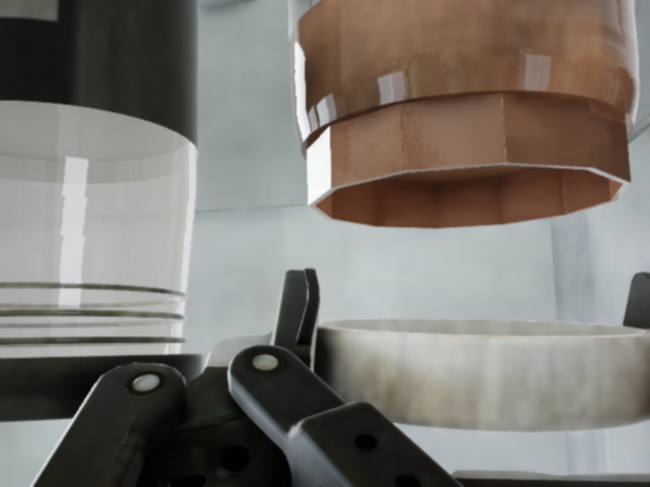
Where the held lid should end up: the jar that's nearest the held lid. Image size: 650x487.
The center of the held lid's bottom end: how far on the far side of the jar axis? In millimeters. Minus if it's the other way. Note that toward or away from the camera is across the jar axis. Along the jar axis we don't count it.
+4.9
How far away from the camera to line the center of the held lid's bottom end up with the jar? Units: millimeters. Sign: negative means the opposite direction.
-4.9
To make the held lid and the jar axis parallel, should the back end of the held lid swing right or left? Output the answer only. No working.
right
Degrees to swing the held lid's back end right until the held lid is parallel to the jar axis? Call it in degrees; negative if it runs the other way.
+3
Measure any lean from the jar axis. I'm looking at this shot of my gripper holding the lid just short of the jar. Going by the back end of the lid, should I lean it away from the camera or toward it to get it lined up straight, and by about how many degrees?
Toward the camera, 4°
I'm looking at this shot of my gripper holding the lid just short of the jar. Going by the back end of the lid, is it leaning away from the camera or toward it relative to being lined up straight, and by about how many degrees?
Away from the camera, 4°
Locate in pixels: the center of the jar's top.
(462, 203)
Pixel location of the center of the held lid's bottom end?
(474, 325)
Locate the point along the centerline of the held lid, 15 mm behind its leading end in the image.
(474, 395)
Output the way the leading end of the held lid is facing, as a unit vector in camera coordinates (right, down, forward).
[0.01, -1.00, 0.06]
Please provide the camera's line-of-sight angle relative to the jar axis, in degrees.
79°
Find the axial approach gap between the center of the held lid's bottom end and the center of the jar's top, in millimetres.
26.3 mm
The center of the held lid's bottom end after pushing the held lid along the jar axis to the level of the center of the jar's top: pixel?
(468, 207)
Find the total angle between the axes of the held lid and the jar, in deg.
5°
